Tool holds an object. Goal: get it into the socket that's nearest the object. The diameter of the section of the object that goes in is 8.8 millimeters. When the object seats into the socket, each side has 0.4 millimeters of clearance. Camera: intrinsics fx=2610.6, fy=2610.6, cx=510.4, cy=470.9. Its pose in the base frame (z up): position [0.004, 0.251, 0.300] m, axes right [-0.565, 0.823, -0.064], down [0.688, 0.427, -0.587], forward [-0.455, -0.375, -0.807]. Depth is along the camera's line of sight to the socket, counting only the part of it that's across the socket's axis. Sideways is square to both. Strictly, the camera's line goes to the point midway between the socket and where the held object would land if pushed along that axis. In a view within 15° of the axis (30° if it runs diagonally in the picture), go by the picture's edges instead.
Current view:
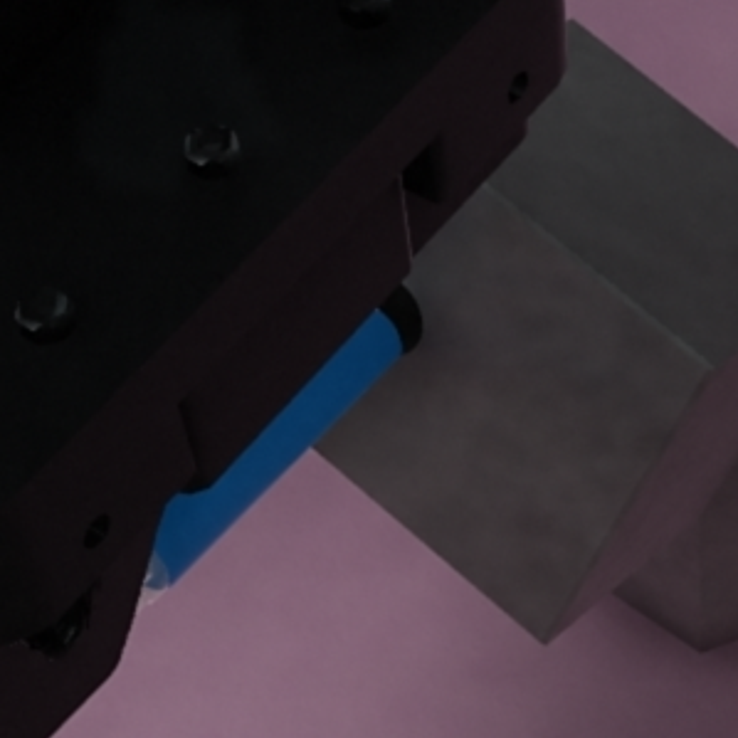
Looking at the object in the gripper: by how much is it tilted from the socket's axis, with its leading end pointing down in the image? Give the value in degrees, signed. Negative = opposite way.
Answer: -10
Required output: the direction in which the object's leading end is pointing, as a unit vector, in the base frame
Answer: [-0.99, 0.01, -0.12]
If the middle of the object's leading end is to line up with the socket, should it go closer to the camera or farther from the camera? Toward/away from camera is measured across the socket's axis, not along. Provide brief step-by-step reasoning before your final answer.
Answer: Leading end at (378, 328), socket at (387, 315)
Gap along the axis ≈ 0.9 mm
Pushed straight in, it lands at (382, 325)
Its miss has a component of 9.5 px farther from the camera
Scale that way ≈ 6.55 px/mm
Offset = 9.5 / 6.55 = 1.5 mm
Answer: Closer
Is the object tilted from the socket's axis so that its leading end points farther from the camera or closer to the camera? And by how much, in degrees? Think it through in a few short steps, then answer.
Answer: If it were straight, the object would be seen about 43° from end-on
It's seen about 57° from end-on
Its rear end leans 57 - 43 = 14° farther from the camera, so its leading end points closer to the camera
Answer: Closer, 14°
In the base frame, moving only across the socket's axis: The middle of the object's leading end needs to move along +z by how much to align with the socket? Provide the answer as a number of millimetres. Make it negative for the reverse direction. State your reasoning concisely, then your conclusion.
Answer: Move down in the image ≈ -0.7 mm, along [0.25, 0.77, -0.59]
Move farther from the camera ≈ -1.4 mm, along [0.30, -0.64, -0.70]
z: -0.7 × -0.59 + -1.4 × -0.7 = 1.4 mm
Answer: 1.4
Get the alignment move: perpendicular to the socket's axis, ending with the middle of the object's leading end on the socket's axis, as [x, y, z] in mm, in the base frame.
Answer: [-0.6, 0.4, 1.5]
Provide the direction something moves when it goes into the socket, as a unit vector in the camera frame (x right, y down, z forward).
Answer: [0.54, -0.40, 0.74]
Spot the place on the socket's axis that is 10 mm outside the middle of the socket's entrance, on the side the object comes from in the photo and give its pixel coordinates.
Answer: (333, 347)
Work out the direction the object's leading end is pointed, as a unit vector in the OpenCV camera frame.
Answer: [0.58, -0.61, 0.54]
